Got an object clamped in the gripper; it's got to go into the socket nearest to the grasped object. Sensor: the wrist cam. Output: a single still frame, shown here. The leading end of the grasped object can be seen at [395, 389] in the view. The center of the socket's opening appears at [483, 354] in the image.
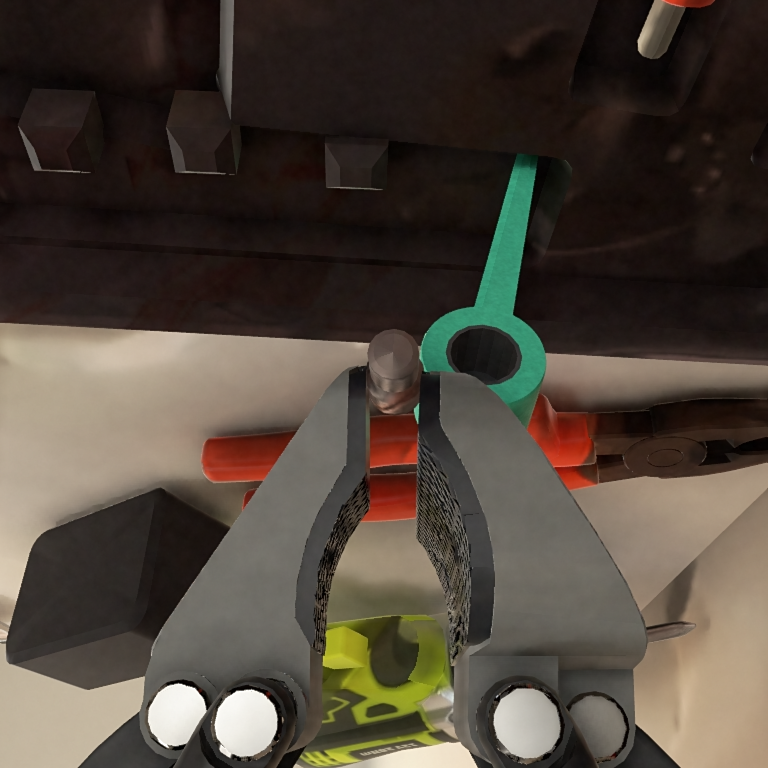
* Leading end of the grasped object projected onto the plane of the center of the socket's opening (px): [395, 394]
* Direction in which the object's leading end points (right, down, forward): [0.03, 0.25, 0.97]
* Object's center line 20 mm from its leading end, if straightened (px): [403, 306]
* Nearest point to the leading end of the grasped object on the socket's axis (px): [485, 348]
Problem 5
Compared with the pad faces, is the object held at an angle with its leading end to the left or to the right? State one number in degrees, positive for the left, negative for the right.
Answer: 0
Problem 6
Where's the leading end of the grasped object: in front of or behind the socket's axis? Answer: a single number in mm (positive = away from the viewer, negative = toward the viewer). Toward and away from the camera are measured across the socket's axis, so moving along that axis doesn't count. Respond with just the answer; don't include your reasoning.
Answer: -11.0
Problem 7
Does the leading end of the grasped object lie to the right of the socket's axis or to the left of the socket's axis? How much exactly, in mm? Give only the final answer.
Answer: Left, 13.2 mm
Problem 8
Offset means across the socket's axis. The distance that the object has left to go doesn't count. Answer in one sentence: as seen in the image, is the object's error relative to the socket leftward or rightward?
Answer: Its error is leftward.
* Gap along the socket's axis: 1.5 mm
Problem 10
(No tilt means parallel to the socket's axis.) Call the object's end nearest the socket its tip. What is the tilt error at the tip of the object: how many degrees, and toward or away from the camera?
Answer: 21° away from the camera
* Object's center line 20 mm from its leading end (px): [393, 352]
